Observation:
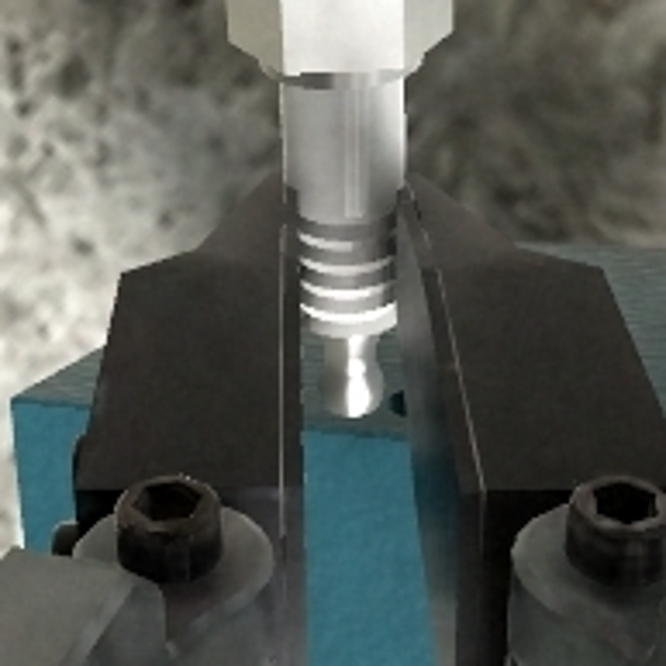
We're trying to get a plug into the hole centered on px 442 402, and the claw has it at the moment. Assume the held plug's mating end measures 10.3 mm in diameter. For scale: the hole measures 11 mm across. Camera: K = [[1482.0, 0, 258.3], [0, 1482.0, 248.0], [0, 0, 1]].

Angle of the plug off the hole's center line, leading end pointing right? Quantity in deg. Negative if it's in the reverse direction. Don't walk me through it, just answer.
-1.1

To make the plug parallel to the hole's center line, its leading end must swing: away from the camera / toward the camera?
toward

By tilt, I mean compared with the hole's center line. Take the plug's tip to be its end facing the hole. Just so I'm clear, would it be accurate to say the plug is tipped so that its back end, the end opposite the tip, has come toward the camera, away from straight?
Yes

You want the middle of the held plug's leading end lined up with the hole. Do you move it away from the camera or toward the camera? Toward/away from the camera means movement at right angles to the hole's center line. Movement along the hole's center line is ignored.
away
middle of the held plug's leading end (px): [351, 399]
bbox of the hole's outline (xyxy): [385, 384, 498, 420]
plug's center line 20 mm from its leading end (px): [345, 209]
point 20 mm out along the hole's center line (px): [436, 204]
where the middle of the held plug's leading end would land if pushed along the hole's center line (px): [352, 431]
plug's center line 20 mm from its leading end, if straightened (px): [342, 190]
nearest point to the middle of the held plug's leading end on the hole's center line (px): [441, 371]
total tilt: 15.4°
